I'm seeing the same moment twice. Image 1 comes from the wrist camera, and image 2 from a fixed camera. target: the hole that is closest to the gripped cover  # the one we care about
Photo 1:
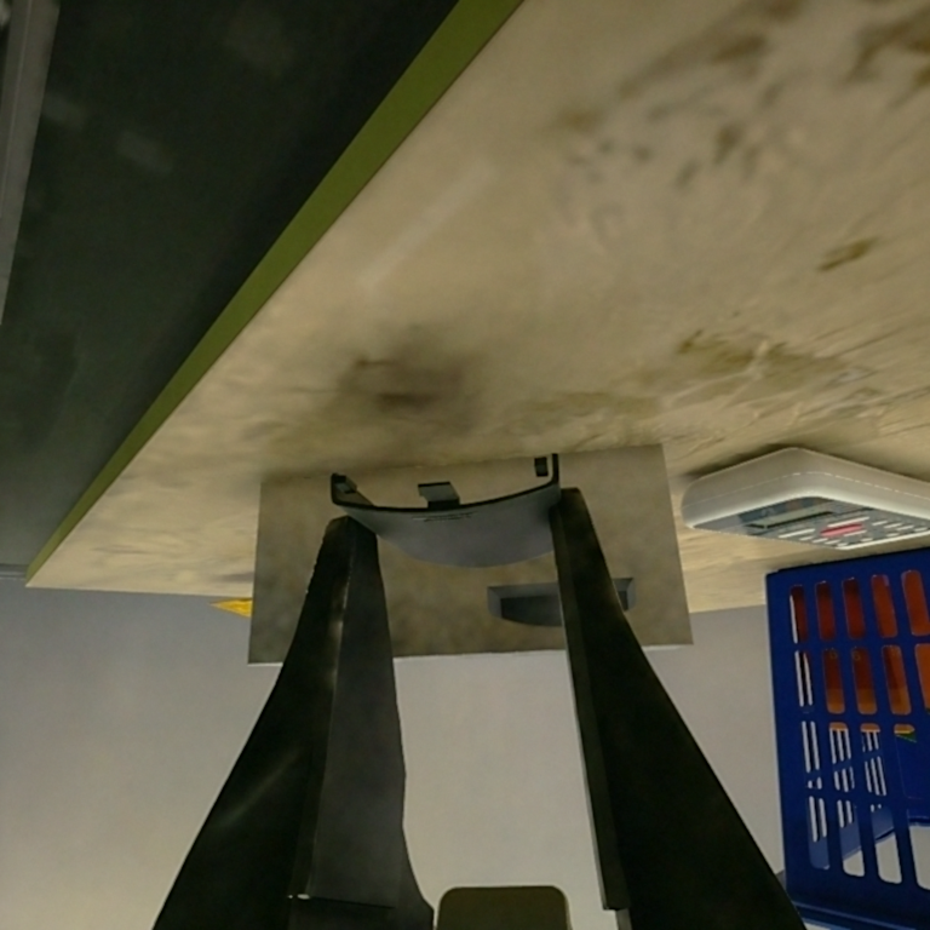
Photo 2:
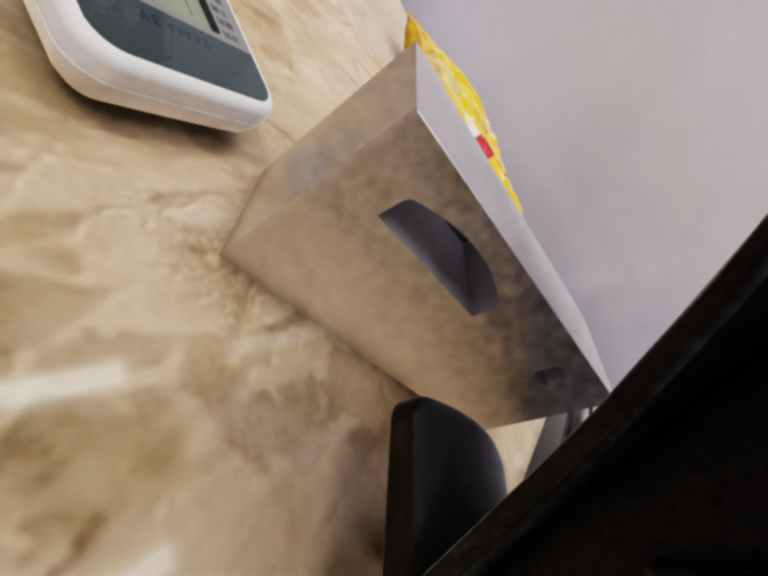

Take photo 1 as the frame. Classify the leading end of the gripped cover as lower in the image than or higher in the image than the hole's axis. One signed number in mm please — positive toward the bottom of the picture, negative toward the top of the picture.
-10
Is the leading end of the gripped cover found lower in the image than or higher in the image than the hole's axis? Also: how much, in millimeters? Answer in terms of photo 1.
Higher, 10 mm
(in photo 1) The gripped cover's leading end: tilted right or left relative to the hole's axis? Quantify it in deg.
Left, 1.1 degrees
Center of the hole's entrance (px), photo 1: (560, 603)
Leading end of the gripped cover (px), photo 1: (486, 551)
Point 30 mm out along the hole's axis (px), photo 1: (556, 591)
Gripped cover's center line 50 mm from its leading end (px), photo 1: (448, 498)
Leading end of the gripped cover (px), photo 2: (459, 421)
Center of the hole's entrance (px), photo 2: (453, 262)
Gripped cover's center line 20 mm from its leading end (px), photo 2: (467, 526)
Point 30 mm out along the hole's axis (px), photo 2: (465, 375)
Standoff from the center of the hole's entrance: 31 mm
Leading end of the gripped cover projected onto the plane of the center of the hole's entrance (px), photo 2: (449, 312)
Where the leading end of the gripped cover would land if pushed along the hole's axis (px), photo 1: (502, 570)
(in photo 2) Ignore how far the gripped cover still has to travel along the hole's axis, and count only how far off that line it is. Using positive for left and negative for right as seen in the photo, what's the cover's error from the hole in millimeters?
+2 mm
